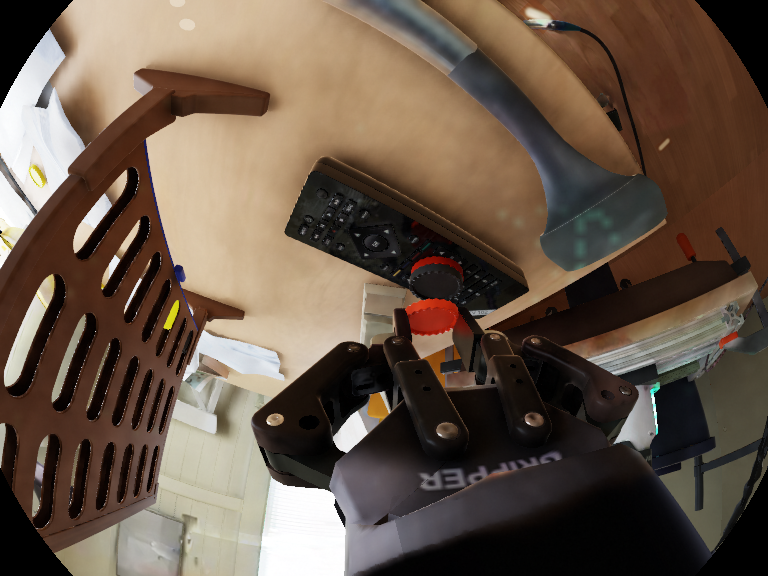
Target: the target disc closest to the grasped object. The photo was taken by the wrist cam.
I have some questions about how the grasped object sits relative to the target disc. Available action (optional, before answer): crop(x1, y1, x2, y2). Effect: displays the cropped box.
crop(360, 240, 470, 350)
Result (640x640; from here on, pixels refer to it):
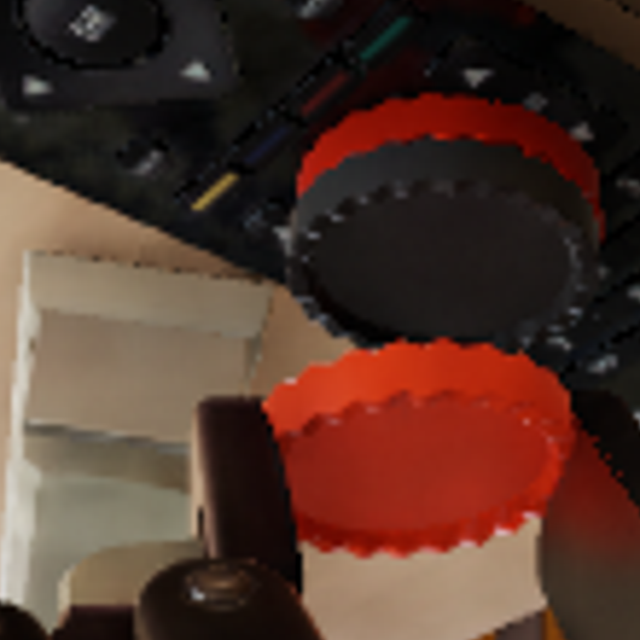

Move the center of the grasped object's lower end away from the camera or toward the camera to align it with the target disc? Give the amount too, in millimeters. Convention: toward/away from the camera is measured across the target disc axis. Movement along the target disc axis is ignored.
Toward, 0.6 mm

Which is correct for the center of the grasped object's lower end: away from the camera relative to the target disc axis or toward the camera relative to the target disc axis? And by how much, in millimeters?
Away, 0.6 mm

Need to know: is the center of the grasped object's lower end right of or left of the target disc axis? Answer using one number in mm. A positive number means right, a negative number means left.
-3.2

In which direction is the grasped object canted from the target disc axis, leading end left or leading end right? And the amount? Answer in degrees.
Left, 7°
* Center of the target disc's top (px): [442, 281]
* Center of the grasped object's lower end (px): [407, 428]
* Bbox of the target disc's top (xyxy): [285, 184, 600, 365]
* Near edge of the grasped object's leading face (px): [408, 338]
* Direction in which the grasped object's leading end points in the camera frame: [-0.02, -0.81, 0.58]
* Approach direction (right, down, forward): [0.11, -0.82, 0.57]
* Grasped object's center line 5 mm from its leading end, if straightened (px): [406, 473]
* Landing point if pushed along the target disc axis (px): [411, 284]
